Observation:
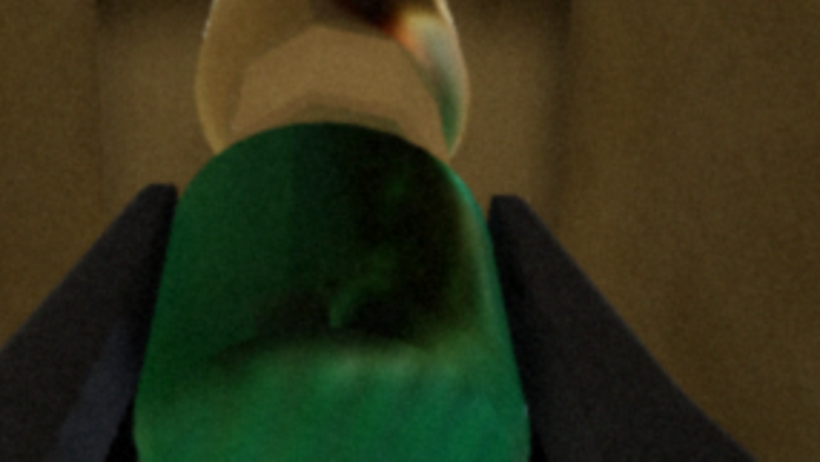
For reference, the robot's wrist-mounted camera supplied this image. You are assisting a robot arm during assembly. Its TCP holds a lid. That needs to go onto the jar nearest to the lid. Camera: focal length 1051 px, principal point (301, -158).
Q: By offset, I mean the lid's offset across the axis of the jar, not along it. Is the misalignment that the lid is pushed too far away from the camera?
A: No

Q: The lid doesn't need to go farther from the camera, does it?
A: Yes, it does.

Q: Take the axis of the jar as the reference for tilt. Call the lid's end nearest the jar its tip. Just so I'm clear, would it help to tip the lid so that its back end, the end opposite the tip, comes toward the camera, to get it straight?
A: Yes

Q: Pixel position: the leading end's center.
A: (329, 255)

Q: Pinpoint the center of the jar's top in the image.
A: (333, 201)

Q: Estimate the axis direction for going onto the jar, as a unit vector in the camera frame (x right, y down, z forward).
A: [0.04, -0.21, 0.98]

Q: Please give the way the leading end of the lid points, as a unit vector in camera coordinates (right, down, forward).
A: [0.04, -0.35, 0.94]

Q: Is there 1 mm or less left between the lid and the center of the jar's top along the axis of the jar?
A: no

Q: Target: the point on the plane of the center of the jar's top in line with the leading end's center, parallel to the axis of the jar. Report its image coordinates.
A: (330, 188)
